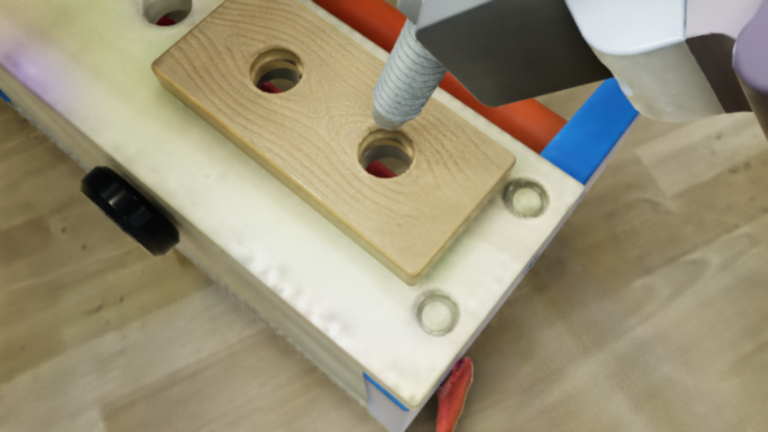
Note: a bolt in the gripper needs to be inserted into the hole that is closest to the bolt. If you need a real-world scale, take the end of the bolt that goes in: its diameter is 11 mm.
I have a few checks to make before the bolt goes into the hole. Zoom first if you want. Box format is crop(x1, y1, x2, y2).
crop(290, 20, 490, 220)
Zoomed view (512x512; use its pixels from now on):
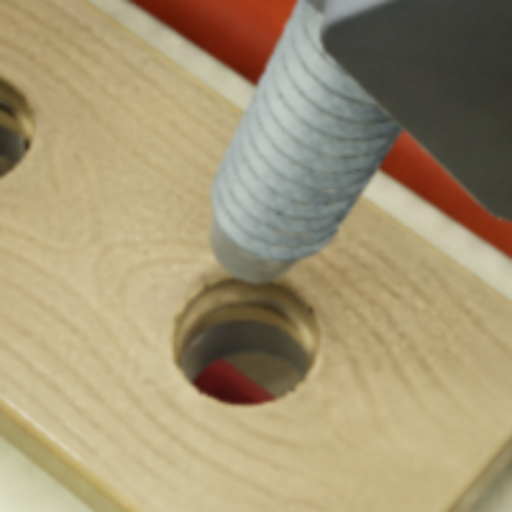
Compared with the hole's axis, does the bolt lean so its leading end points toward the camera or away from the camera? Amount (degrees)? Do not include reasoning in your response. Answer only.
Away, 3°
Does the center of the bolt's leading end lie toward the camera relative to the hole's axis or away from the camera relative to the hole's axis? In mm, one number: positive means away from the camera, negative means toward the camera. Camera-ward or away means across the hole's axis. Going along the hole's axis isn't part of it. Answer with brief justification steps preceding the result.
Leading end at (252,244), hole at (245,338)
Gap along the axis ≈ 10.2 mm
Pushed straight in, it lands at (252,300)
Its miss has a component of 39.0 px away from the camera
Scale that way ≈ 9.39 px/mm
Offset = 39.0 / 9.39 = 4.2 mm
So: +4.2
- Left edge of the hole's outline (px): (172,338)
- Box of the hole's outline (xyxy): [173, 275, 317, 404]
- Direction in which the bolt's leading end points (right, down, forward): [-0.25, 0.31, 0.92]
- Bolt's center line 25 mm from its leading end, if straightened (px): (255,70)
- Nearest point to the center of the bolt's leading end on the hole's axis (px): (245,285)
